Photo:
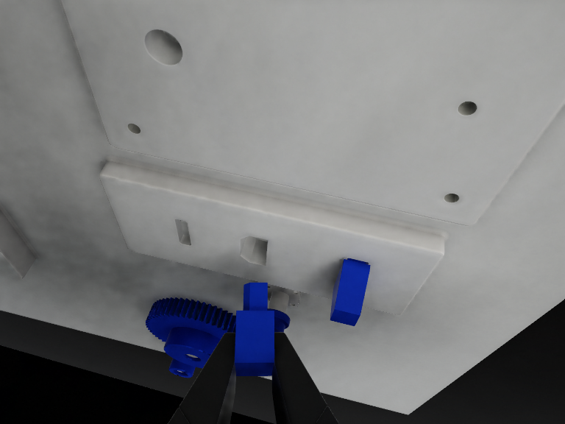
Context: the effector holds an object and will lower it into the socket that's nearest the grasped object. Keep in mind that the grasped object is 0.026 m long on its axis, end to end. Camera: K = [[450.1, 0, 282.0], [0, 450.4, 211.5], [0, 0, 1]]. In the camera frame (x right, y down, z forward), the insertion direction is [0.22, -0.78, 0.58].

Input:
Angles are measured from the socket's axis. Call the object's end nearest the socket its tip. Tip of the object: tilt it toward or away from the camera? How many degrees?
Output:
Away, 4°

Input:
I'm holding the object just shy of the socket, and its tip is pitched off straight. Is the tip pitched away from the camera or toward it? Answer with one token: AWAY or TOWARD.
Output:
TOWARD

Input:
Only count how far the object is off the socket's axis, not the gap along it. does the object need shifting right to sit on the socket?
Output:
no

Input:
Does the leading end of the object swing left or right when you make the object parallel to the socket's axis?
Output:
Right

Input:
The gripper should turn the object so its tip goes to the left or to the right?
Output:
So the tip goes to the right.
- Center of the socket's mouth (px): [253, 250]
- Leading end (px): [255, 291]
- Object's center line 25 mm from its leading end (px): [254, 365]
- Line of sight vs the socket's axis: 60°
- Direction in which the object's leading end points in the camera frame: [-0.02, -0.86, 0.51]
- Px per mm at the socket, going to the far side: 1.4

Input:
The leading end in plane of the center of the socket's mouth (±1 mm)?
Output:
No
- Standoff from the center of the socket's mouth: 15.9 mm
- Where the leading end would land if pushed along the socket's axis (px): [266, 253]
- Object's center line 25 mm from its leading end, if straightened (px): [235, 361]
